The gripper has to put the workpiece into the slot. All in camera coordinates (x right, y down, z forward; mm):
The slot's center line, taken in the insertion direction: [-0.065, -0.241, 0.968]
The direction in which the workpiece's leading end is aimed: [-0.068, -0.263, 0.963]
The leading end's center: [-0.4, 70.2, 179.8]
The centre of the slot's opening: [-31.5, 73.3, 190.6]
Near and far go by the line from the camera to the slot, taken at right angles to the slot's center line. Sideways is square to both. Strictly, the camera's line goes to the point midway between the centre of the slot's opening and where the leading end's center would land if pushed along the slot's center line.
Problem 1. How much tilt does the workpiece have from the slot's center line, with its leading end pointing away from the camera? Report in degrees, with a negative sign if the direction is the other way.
-1

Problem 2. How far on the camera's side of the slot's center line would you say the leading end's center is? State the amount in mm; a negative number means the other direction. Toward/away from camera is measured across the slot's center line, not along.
7.0

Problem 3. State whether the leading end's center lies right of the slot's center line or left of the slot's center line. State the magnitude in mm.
right, 30.1 mm

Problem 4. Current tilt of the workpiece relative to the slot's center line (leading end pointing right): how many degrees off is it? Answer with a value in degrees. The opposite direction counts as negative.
0
